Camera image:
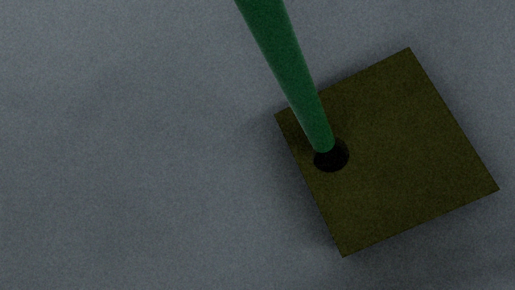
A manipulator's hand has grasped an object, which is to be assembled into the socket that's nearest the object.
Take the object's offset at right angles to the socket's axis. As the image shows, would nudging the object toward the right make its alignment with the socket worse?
No

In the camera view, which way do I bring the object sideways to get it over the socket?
To the right

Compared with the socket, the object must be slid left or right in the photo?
Right

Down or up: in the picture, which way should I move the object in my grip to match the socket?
down

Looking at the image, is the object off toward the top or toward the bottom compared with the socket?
It's off toward the top of the image.

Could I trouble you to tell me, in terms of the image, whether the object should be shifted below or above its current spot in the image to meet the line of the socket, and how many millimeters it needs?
Below, 3 mm

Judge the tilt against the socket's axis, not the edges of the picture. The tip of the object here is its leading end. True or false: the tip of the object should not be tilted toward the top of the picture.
False

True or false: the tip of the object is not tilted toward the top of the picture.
True

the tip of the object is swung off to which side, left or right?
right
